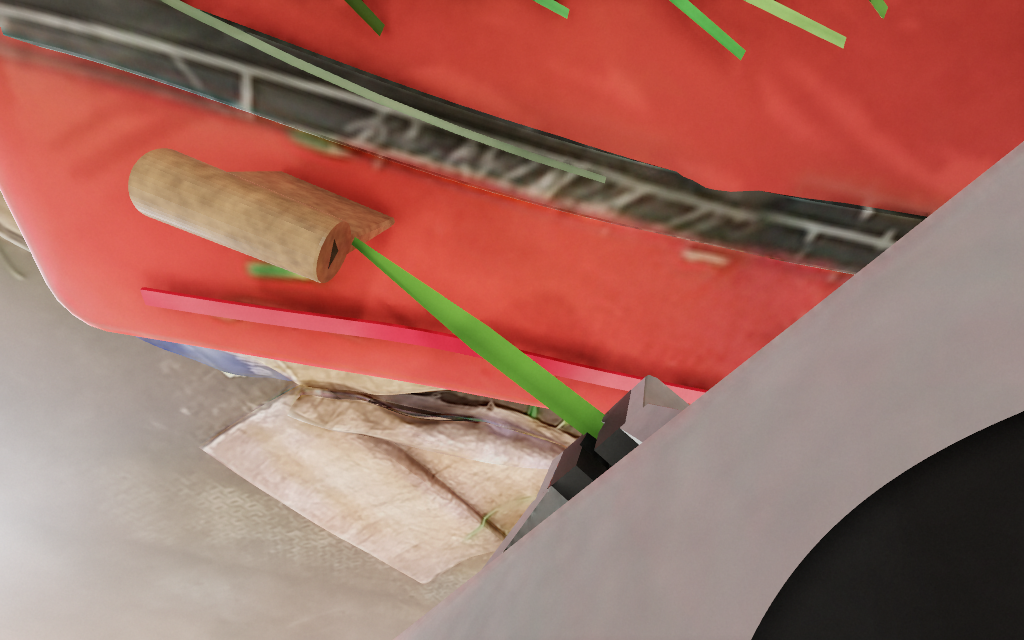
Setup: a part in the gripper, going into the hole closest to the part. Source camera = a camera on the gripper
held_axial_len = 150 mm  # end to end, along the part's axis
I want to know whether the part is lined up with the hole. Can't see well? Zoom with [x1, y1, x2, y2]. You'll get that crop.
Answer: [320, 170, 470, 320]
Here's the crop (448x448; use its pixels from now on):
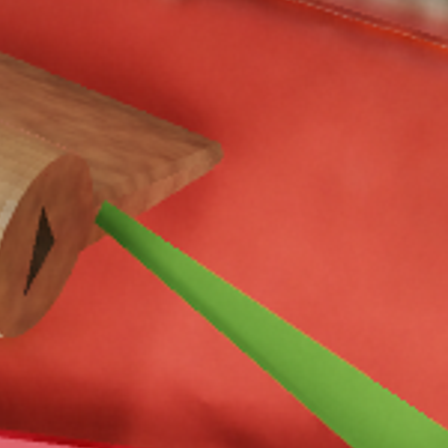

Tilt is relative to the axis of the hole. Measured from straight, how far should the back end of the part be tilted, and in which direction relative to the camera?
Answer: 7.3°, away from the camera

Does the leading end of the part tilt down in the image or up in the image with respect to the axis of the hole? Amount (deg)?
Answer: up, 15.3°
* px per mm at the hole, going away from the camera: 5.2
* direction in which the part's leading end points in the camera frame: [-0.80, -0.61, -0.01]

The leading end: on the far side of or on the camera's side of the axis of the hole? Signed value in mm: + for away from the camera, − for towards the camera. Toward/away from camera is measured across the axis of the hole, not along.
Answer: 2.2
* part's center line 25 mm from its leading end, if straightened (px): (400, 332)
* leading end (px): (101, 210)
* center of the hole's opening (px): (44, 246)
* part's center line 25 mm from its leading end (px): (355, 403)
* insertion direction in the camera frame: [-0.92, -0.37, -0.14]
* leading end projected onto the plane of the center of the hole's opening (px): (74, 199)
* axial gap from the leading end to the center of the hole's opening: 2.1 mm
